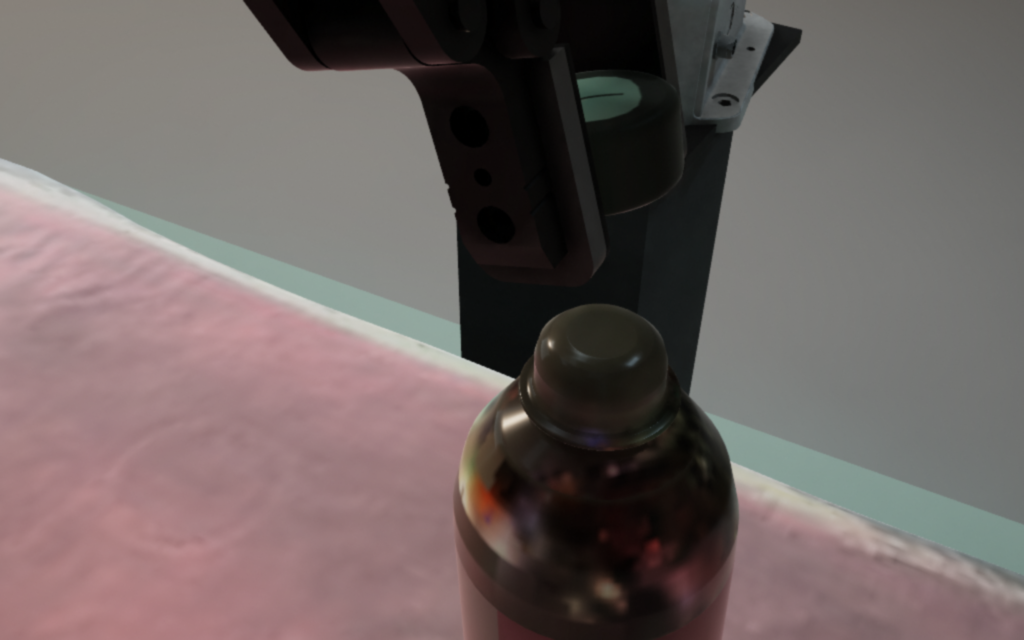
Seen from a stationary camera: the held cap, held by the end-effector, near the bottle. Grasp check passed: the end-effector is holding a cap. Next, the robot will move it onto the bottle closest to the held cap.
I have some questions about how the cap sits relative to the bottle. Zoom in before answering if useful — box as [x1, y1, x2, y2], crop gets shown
[350, 80, 760, 490]
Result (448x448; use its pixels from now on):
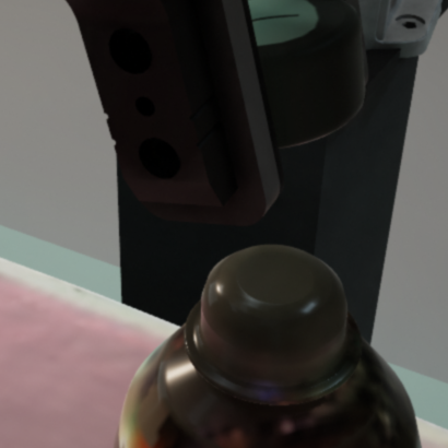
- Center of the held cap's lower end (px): (270, 111)
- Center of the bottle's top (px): (276, 277)
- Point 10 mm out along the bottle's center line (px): (279, 232)
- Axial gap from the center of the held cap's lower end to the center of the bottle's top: 32.8 mm
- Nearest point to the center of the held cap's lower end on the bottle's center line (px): (289, 118)
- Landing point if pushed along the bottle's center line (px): (259, 269)
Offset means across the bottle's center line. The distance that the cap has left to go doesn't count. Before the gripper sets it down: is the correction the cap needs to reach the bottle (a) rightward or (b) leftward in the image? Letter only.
a
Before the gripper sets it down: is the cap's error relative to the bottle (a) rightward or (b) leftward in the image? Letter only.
b
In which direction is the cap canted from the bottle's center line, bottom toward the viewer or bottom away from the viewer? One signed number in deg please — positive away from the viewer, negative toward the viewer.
-5.2
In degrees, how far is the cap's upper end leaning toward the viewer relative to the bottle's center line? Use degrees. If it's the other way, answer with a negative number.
-5.2
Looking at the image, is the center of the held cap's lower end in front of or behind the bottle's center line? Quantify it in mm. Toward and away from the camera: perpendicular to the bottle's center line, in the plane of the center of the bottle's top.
Behind, 1.8 mm
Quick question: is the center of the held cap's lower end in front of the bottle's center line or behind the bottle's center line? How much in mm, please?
Behind, 1.8 mm
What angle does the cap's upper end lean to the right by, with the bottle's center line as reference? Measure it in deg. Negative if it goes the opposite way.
-8.3
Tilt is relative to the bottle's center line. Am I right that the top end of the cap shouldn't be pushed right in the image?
No
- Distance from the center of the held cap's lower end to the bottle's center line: 3.6 mm
